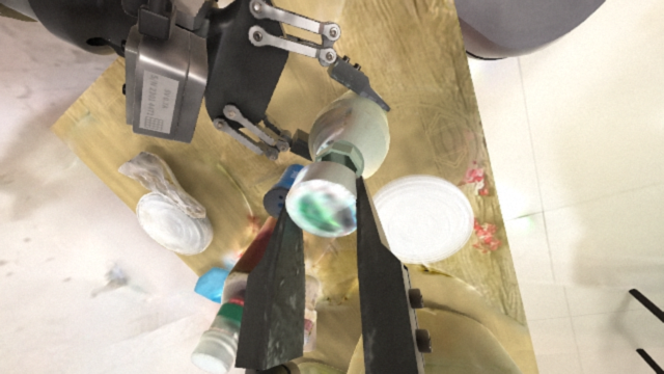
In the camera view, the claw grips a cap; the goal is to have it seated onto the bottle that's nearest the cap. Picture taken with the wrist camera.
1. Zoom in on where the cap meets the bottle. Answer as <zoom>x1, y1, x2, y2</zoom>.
<zoom>280, 130, 390, 240</zoom>
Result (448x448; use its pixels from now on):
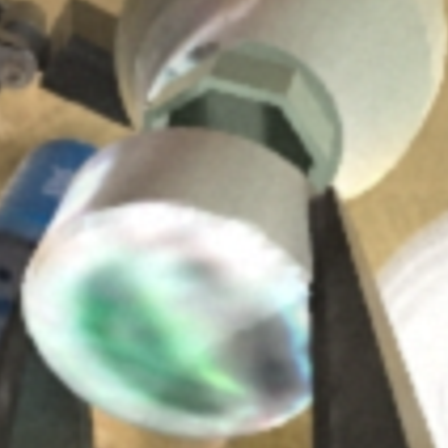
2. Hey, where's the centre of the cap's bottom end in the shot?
x=201, y=246
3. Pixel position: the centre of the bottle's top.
x=227, y=173
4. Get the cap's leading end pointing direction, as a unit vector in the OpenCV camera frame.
[0.15, -0.61, 0.78]
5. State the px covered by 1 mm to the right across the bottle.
8.0
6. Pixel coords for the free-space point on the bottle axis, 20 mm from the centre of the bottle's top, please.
x=198, y=251
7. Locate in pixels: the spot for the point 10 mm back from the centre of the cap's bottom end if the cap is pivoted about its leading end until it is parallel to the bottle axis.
x=182, y=296
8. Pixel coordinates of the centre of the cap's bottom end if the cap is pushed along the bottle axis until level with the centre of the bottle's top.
x=228, y=170
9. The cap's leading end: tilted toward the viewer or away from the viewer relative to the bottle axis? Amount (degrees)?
9 degrees toward
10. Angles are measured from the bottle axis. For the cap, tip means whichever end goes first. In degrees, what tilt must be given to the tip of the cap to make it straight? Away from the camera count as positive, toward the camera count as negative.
+9°
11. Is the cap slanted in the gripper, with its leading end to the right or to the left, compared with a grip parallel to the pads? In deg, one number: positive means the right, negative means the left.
0
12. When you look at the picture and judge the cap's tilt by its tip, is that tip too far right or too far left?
The tip is too far left.
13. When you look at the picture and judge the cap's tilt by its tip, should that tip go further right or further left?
The tip should go further right.
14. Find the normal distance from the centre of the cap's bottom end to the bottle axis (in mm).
0.4
